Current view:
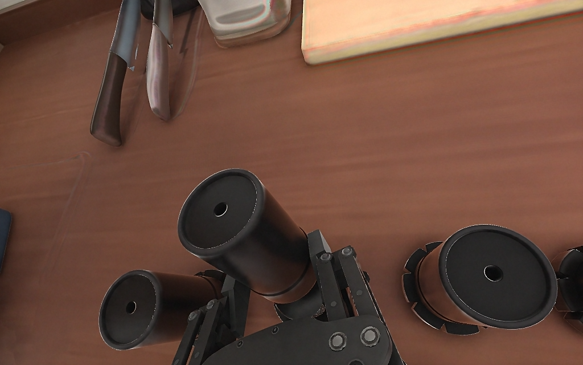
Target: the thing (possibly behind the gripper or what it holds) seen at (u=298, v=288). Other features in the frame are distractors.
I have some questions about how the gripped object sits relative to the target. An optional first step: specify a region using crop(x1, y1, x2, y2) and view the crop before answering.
crop(180, 180, 360, 360)
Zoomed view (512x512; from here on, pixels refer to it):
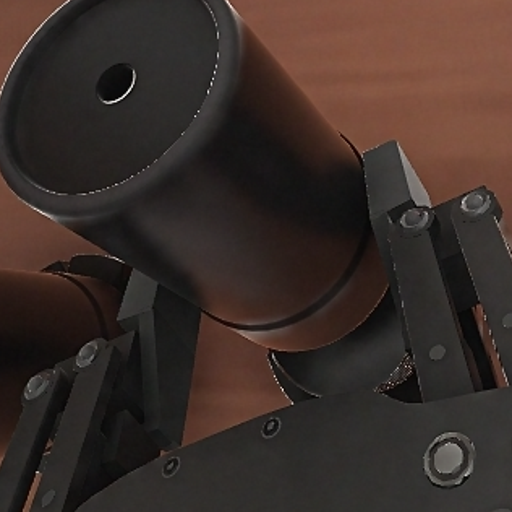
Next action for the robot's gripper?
Tilt the gripped object's back end 9° toward the bottom of the picture and 8° to the near side, pivoting on its leading end. Move the gripped object 0.0106 m toward the bottom of the picture and 0.0079 m to the near side. Then slide it straight on.
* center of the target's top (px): (336, 308)
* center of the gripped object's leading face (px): (303, 244)
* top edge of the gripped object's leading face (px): (336, 152)
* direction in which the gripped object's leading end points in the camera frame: [0.36, 0.55, 0.75]
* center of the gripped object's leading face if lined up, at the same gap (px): (323, 306)
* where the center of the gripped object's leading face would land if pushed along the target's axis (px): (317, 250)
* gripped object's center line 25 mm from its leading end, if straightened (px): (263, 228)
